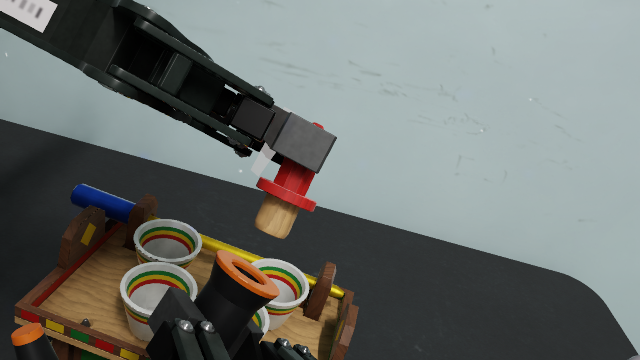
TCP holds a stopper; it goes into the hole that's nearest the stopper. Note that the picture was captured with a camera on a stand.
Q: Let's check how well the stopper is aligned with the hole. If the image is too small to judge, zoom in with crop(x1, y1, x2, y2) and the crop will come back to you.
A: crop(140, 120, 350, 330)
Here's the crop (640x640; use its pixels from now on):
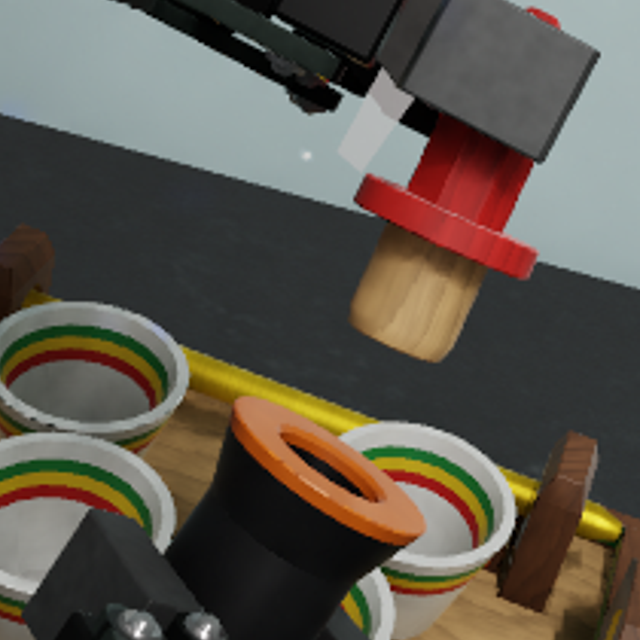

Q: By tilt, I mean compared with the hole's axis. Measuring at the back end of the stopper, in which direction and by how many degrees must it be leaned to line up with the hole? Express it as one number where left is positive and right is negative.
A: -10°

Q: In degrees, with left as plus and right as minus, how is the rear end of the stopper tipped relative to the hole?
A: +10°

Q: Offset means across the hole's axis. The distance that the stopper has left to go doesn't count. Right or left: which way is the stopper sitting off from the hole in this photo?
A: left

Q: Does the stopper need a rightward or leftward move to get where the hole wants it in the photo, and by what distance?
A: Rightward, 2.3 mm

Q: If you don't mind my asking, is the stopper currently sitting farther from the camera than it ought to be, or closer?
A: farther

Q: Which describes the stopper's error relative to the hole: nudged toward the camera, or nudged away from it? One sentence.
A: It's nudged away from the camera.

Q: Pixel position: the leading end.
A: x=393, y=342

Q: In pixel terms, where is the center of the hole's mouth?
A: x=332, y=463

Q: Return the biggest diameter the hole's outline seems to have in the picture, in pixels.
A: 123

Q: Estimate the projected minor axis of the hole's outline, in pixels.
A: 28

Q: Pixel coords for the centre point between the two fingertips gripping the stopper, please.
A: x=563, y=122

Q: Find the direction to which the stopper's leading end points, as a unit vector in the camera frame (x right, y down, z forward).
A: [-0.42, 0.91, -0.01]

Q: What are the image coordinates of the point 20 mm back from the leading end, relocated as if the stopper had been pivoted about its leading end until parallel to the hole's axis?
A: x=484, y=211

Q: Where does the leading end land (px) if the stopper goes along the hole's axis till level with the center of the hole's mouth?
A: x=325, y=440
